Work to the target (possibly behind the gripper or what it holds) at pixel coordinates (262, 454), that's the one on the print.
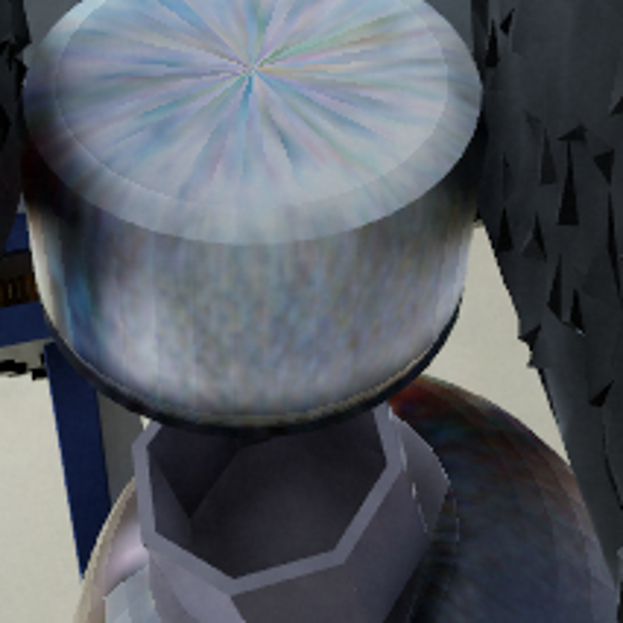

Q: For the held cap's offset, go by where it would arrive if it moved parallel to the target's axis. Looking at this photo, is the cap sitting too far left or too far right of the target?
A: It's sitting too far right.
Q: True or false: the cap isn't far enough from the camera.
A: True
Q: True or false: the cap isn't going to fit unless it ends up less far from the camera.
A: False
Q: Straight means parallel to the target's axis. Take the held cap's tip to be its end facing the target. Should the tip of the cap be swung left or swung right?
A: It should be swung right.
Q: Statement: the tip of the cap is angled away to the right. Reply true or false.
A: false
